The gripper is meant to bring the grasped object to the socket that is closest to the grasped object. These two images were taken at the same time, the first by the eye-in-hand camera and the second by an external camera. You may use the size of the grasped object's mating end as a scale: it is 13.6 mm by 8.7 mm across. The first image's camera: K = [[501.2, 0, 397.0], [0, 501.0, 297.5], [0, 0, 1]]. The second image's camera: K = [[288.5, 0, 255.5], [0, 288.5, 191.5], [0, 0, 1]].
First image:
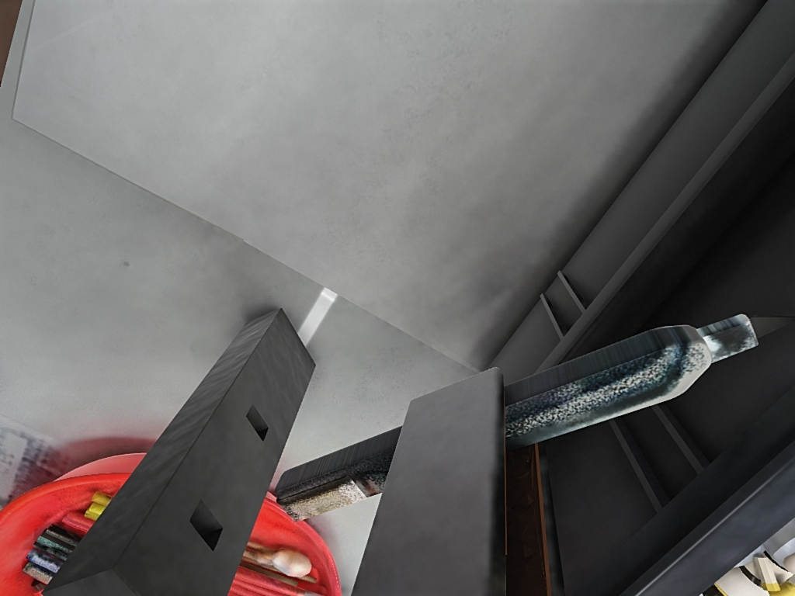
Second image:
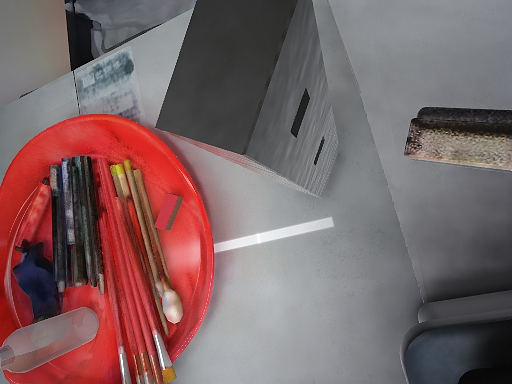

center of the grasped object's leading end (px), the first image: [286, 499]
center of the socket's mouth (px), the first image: [206, 525]
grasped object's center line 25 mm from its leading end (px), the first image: [349, 476]
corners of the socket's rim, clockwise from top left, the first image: [200, 499], [223, 528], [213, 551], [188, 521]
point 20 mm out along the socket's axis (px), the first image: [257, 507]
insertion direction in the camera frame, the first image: [-0.90, 0.38, 0.20]
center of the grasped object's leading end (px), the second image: [408, 135]
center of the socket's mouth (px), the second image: [300, 114]
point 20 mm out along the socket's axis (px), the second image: [363, 129]
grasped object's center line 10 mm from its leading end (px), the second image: [450, 138]
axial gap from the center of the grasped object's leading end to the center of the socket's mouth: 31.8 mm
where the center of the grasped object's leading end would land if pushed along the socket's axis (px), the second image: [300, 109]
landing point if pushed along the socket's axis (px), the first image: [203, 528]
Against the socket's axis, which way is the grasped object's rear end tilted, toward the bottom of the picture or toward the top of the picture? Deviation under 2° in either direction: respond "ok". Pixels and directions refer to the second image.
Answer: up
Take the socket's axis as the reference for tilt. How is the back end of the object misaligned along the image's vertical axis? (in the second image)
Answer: Tilted up
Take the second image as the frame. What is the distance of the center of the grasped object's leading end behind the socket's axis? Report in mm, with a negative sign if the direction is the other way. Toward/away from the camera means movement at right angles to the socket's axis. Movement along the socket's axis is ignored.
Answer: -1.6
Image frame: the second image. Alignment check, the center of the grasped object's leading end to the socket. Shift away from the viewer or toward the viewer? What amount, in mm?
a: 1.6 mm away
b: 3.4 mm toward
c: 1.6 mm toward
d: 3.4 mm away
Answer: a
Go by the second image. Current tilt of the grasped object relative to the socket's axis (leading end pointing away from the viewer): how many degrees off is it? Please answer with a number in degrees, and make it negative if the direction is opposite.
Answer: 7
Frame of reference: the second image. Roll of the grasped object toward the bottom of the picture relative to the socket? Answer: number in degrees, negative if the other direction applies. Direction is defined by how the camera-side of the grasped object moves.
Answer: 2
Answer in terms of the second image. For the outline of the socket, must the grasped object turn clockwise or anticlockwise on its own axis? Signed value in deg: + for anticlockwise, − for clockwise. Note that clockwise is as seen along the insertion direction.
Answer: -2
